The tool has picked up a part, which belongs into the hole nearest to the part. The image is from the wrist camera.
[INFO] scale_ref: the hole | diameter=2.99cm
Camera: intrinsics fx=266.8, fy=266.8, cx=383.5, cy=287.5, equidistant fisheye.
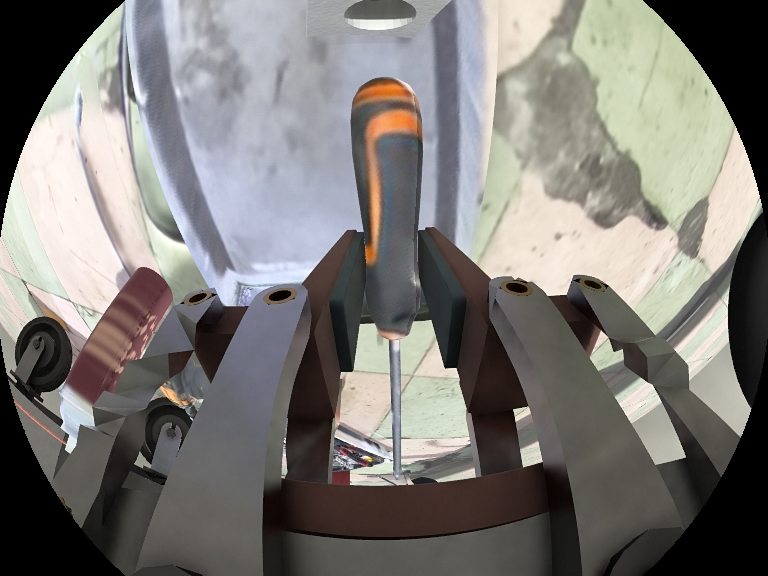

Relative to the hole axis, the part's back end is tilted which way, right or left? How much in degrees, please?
1 degree left

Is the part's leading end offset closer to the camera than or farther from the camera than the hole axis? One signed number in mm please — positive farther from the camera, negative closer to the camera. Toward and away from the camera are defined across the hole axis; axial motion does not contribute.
0.6

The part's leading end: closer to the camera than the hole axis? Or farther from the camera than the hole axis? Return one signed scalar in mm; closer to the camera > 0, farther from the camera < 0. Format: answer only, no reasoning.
-0.6

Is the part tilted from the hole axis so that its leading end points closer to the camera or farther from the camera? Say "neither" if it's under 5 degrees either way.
farther

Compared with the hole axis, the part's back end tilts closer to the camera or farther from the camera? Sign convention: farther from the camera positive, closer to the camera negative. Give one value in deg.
-8
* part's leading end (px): [384, 81]
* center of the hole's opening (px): [380, 15]
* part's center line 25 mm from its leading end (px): [386, 136]
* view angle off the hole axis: 58 degrees
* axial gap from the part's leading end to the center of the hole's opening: 34.1 mm
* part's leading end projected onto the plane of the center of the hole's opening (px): [379, 15]
